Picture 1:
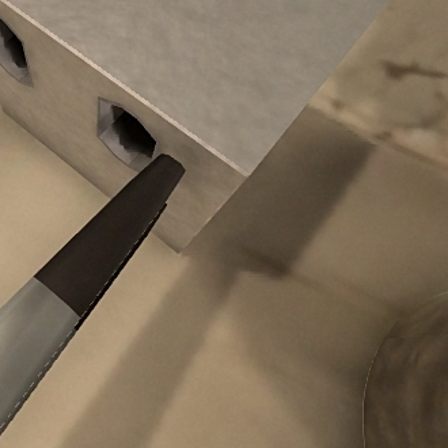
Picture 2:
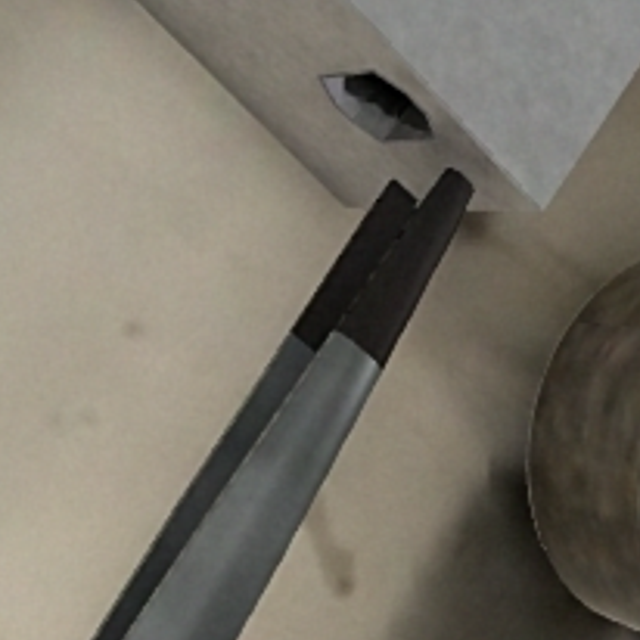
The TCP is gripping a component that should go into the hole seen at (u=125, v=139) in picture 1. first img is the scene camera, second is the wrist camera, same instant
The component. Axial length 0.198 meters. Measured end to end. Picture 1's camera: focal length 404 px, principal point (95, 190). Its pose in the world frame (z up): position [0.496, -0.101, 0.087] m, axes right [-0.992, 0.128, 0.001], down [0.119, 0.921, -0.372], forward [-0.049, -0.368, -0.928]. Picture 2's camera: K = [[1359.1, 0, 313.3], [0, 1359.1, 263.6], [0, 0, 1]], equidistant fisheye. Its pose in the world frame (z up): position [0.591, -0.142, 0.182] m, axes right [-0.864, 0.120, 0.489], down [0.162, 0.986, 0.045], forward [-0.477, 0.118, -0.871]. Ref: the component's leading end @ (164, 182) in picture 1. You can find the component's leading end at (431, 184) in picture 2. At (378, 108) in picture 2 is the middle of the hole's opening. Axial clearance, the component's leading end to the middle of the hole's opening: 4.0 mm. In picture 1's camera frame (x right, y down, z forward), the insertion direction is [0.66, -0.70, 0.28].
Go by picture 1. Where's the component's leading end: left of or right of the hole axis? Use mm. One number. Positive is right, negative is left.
11

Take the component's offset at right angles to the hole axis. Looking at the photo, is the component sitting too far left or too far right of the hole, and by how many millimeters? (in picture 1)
Too far right, 11 mm
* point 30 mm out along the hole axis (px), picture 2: (258, 267)

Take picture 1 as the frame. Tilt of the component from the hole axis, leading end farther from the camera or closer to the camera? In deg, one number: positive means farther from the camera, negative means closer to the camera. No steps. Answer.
8

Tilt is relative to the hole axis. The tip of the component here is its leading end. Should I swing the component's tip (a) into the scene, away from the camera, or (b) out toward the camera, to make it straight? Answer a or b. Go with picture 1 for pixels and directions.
b
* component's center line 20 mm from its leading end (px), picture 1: (96, 259)
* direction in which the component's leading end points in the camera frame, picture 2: [0.48, -0.79, 0.38]
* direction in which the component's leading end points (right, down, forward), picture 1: [0.63, -0.66, 0.41]

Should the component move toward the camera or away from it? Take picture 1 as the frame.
away

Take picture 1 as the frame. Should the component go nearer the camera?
No
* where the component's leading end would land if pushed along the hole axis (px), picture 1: (176, 167)
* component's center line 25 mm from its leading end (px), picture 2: (351, 322)
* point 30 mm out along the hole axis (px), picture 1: (22, 246)
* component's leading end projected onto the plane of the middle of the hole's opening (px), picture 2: (446, 164)
